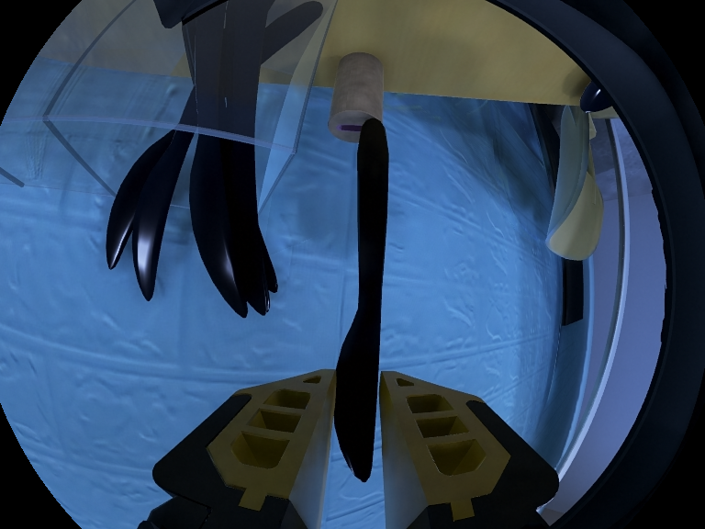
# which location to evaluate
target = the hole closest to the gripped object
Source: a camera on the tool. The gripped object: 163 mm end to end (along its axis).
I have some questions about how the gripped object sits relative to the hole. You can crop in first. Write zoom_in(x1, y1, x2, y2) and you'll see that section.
zoom_in(320, 60, 470, 210)
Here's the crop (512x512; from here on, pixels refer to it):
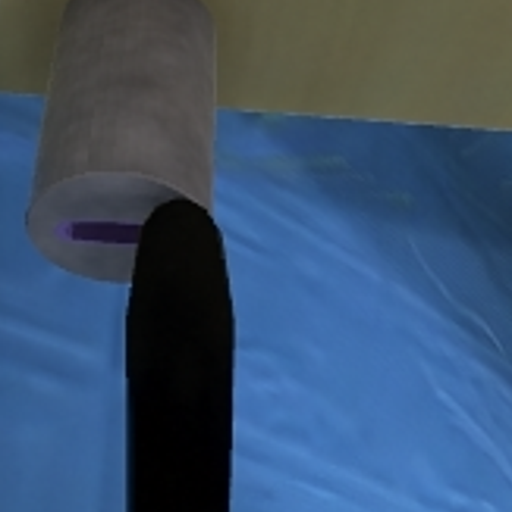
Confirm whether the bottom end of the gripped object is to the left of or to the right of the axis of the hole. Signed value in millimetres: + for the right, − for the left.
8.8
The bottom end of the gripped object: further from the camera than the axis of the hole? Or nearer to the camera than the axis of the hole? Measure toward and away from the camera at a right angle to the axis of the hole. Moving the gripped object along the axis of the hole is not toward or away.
Nearer
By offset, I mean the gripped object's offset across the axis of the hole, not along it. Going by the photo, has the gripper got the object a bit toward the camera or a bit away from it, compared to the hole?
A bit toward the camera, 9.6 mm.
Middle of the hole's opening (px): (118, 233)
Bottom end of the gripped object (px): (182, 204)
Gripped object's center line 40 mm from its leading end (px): (171, 454)
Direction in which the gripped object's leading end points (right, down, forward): [0.06, -0.99, 0.16]
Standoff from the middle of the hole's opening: 1.2 mm
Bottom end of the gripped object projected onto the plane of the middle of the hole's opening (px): (182, 197)
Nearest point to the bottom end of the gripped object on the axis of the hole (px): (117, 239)
